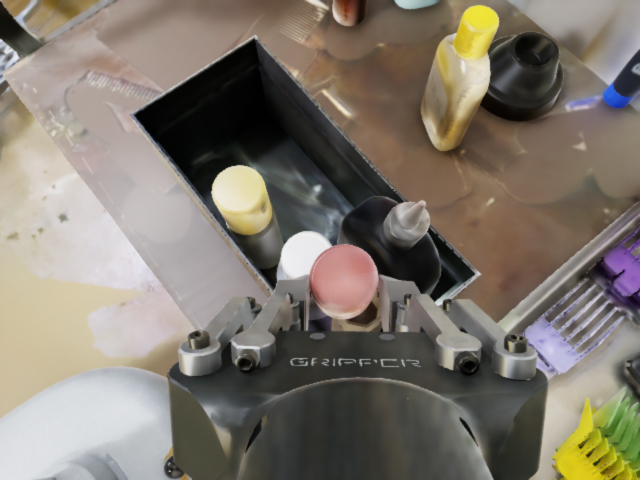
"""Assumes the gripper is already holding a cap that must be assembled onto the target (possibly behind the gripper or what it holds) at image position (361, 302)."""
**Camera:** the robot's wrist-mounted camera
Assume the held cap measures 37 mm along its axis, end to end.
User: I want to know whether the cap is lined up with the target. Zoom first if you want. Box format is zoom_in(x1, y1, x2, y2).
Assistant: zoom_in(260, 210, 410, 360)
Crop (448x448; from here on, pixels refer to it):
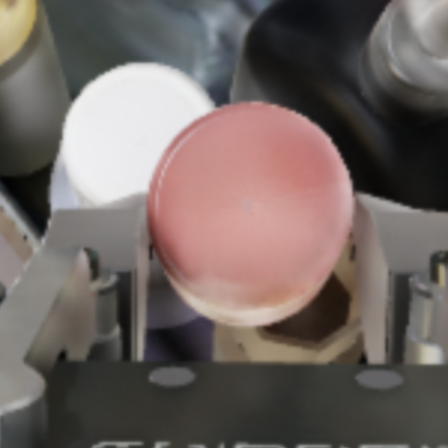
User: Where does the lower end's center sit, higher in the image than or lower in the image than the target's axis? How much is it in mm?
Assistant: 6 mm higher
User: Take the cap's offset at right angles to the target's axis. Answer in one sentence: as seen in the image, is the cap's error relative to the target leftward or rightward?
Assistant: Its error is leftward.
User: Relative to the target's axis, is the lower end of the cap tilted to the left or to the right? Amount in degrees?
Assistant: 0 degrees
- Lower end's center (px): (248, 234)
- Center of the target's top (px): (303, 275)
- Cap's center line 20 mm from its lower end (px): (252, 218)
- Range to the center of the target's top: 25.4 cm
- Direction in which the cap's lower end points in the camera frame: [0.02, 0.23, 0.97]
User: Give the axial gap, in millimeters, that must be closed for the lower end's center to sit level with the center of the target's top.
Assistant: Hard to tell when looking along the axis: roughly 0 to 20 mm. A look from the side would settle it.
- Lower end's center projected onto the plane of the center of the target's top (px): (247, 242)
